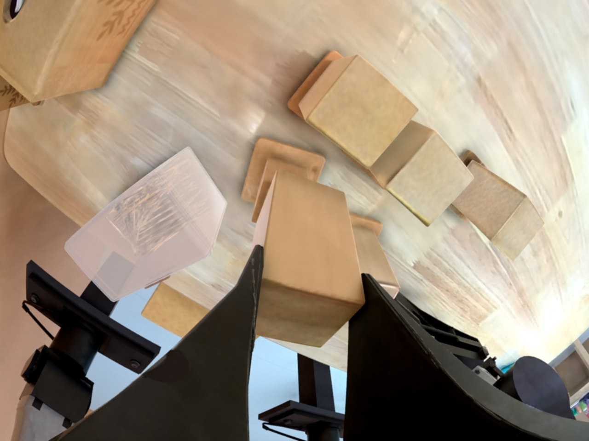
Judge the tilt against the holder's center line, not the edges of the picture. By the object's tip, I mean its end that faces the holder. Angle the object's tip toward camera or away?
away

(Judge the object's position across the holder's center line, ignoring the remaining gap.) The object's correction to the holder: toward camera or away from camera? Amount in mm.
Away from camera, 2.9 mm.

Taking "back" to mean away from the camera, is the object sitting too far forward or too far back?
too far forward

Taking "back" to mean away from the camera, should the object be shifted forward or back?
back

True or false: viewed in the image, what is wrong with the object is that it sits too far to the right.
True

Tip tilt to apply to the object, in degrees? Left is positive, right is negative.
+3°

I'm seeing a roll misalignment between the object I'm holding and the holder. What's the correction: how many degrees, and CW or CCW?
3° CCW

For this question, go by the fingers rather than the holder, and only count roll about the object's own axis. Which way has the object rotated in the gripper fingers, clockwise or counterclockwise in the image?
Clockwise

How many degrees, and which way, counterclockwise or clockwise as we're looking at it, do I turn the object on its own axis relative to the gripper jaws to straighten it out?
2 degrees counterclockwise
